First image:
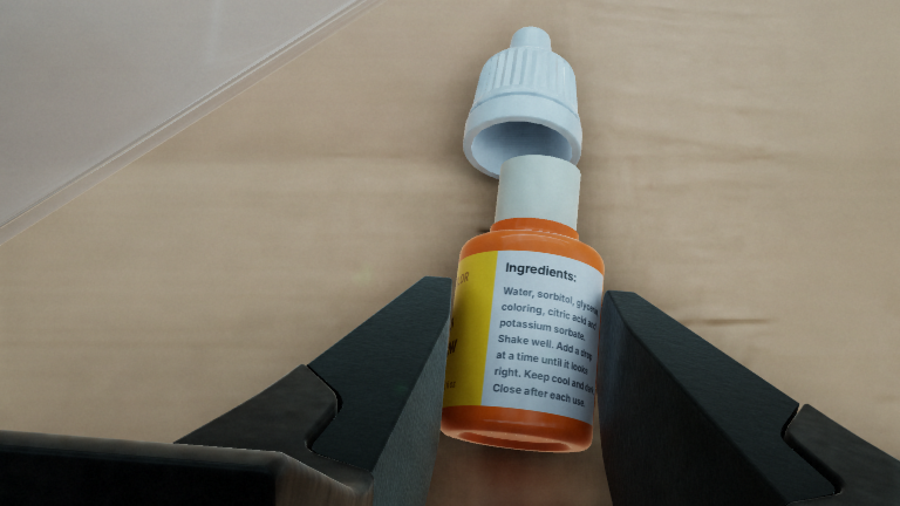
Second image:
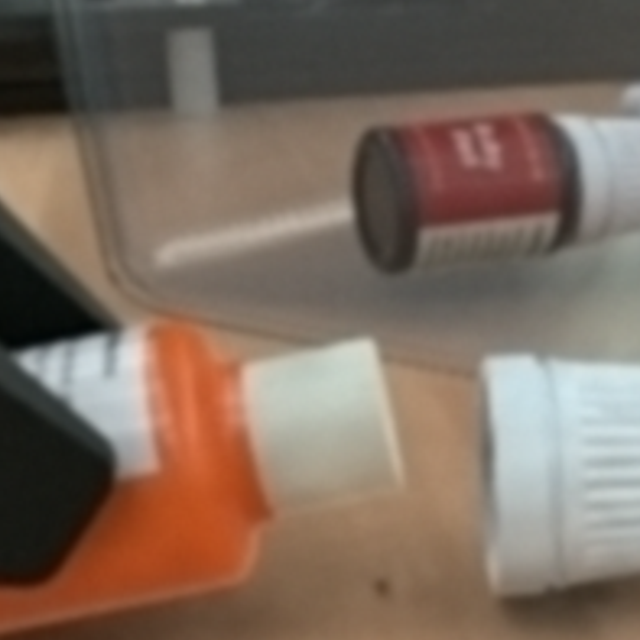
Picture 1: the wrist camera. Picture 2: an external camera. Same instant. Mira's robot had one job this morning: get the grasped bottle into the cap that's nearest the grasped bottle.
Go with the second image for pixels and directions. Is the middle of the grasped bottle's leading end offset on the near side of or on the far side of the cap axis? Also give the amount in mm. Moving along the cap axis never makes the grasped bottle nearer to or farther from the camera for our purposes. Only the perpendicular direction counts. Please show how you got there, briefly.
The second image: leading end at [386, 414], cap at [488, 476]
The first image: leading end at [540, 172], cap at [521, 151]
Let g be the gap along the axis, d the offset away from the second image's camera, and s the offset downward in the second image
s ≈ -4.7 mm
In the second image it looks 6.8 mm out along the axis: 1.0 g + 0.07 d = 6.8
In the first image it looks 2.8 mm across the axis (right is positive): -0.96 d + 0.29 s = 2.8
Solving: g = 7.1 mm, d = -4.3 mm
=> Near side, 4.3 mm
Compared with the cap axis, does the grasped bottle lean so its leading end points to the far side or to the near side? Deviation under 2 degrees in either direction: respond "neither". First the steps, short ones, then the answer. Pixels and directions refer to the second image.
If it were straight, the grasped bottle would be seen about 90° from end-on
It's seen about 93° from end-on
Its rear end leans 93 - 90 = 3° to the far side, so its leading end points to the near side
=> Near side
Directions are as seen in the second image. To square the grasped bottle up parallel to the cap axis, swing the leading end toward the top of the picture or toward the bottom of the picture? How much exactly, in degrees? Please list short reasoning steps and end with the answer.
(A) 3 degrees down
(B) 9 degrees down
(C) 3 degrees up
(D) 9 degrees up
Leading end at [386, 414]
10 mm back along its center line: [246, 443]
If it were straight, that would be at [242, 421]
The difference has a component of 22.7 px toward the bottom of the picture
At about 14.4 px/mm, that's 22.7 / 14.4 = 1.6 mm
Its rear end leans asin(1.6 / 10) = 9° that way, so its leading end points toward the top of the picture
=> B
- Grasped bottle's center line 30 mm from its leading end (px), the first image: [518, 393]
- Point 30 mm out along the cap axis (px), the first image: [504, 343]
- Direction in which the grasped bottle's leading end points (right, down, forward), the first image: [0.12, -0.94, 0.31]
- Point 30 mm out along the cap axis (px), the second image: [71, 496]
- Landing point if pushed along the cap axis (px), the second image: [489, 409]
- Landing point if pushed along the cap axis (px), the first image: [543, 129]
